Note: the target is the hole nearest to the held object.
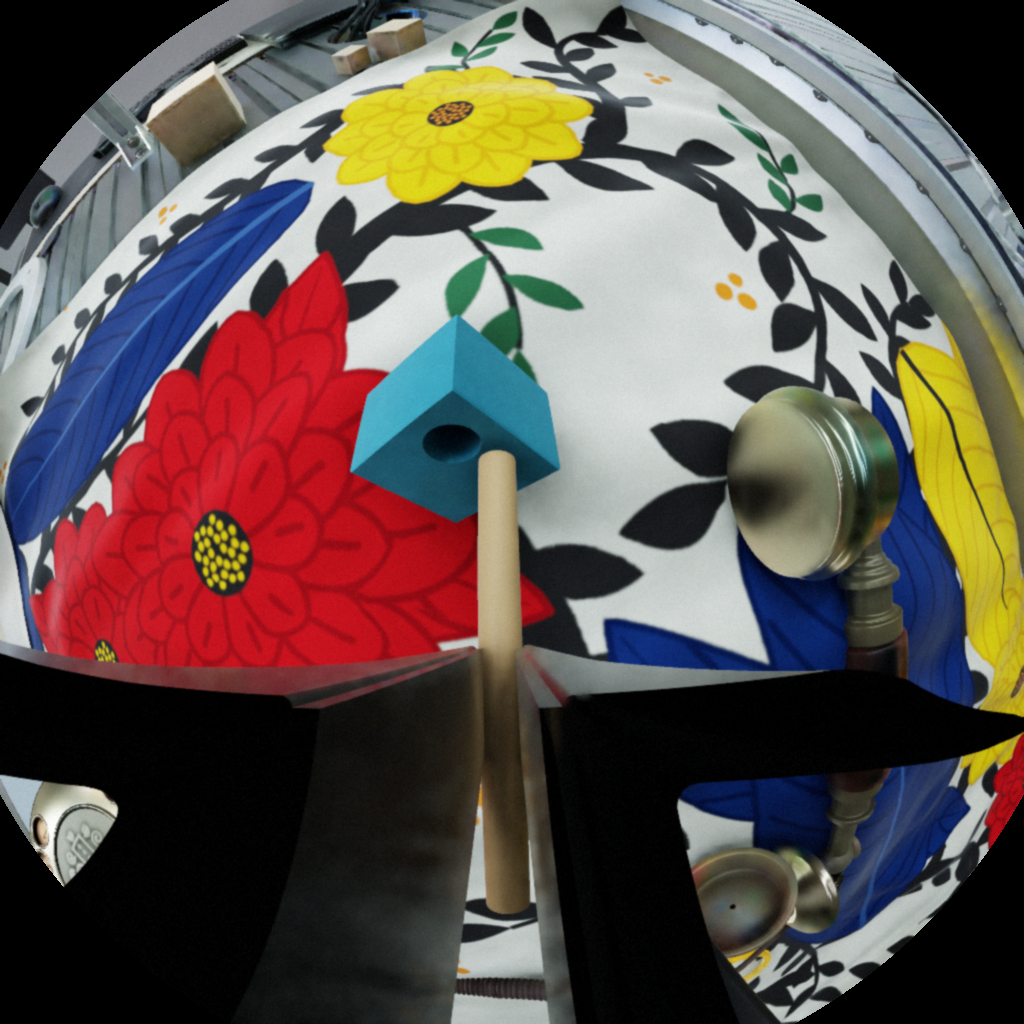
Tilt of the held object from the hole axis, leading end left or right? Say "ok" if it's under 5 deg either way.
ok
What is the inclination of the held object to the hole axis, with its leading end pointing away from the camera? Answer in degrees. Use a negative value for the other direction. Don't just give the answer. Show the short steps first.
If it were straight, the held object would be seen about 51° from end-on
It's seen about 58° from end-on
Its tail end leans 58 - 51 = 7° farther from the camera, so its leading end points closer to the camera
=> -7
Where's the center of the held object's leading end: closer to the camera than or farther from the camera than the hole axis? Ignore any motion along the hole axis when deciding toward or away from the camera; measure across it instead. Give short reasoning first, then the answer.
Leading end at (497, 458), hole at (451, 444)
Gap along the axis ≈ 1.9 mm
Pushed straight in, it lands at (496, 452)
Its miss has a component of 8.1 px farther from the camera
Scale that way ≈ 3.05 px/mm
Offset = 8.1 / 3.05 = 2.7 mm
=> Farther
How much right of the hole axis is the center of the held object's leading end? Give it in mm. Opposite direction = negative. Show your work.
Leading end at (497, 458), hole at (451, 444)
Gap along the axis ≈ 1.9 mm
Pushed straight in, it lands at (496, 452)
Its miss has a component of 44.6 px right
Scale that way ≈ 4.75 px/mm
Offset = 44.6 / 4.75 = 9.4 mm
=> 9.4
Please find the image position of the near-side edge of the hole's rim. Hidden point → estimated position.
(450, 424)
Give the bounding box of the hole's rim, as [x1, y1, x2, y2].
[422, 424, 481, 463]
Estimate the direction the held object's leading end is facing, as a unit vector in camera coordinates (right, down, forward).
[-0.03, -0.91, 0.42]
